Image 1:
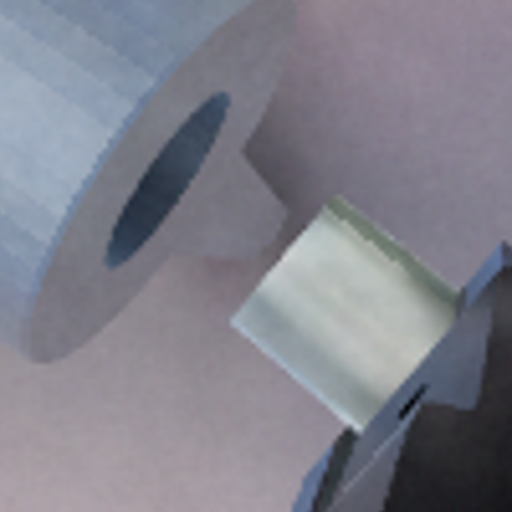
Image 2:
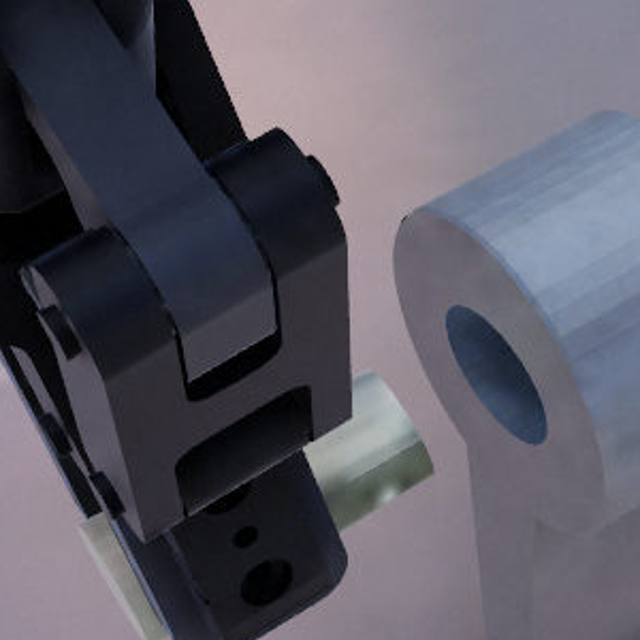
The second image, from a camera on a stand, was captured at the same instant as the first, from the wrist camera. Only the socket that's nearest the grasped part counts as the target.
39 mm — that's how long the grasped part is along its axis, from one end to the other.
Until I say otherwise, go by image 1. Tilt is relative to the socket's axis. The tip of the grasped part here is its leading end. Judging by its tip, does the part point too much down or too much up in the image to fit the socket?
up
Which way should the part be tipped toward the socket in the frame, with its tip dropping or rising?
dropping
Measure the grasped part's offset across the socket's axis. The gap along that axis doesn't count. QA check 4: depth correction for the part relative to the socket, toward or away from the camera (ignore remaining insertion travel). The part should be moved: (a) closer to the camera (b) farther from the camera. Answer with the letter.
b
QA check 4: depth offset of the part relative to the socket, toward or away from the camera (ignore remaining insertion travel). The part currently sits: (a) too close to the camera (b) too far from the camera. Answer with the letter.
a
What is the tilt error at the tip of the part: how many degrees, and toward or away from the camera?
8° toward the camera
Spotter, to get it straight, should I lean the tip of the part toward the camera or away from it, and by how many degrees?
Away from the camera, 8°
